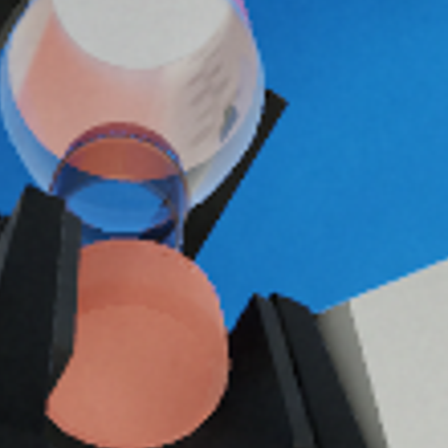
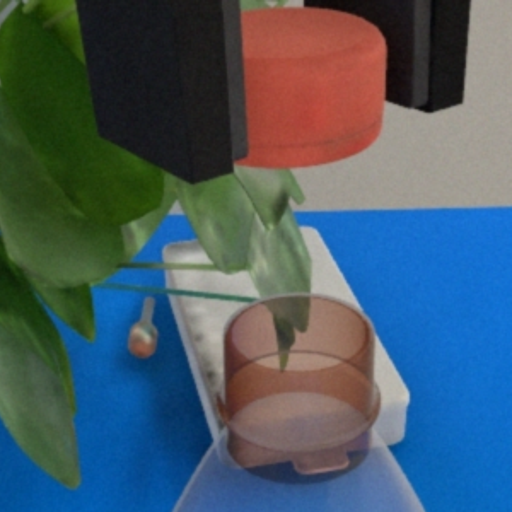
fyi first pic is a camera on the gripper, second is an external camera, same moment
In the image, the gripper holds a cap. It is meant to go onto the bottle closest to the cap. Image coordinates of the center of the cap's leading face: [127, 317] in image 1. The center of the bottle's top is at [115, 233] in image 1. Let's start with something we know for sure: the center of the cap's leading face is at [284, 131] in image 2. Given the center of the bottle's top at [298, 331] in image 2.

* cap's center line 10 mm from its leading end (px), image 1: [126, 356]
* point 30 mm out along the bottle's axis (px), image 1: [106, 329]
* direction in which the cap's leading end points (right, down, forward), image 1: [0.05, -0.39, 0.92]
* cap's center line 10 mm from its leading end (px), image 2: [283, 65]
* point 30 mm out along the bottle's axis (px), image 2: [300, 164]
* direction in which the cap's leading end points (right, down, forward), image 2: [0.05, 0.82, 0.57]
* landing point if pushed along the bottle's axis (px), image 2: [283, 314]
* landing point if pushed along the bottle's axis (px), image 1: [133, 212]
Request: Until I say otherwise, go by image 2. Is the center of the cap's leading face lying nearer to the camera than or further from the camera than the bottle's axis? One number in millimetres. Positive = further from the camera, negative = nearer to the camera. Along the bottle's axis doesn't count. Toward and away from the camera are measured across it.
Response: +5.2
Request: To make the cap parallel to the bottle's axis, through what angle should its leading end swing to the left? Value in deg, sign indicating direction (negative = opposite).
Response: +1
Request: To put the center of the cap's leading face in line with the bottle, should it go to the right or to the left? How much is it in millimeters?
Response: 2.5 mm right
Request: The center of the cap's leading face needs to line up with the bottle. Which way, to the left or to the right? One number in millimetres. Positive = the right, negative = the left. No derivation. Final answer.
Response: +2.5
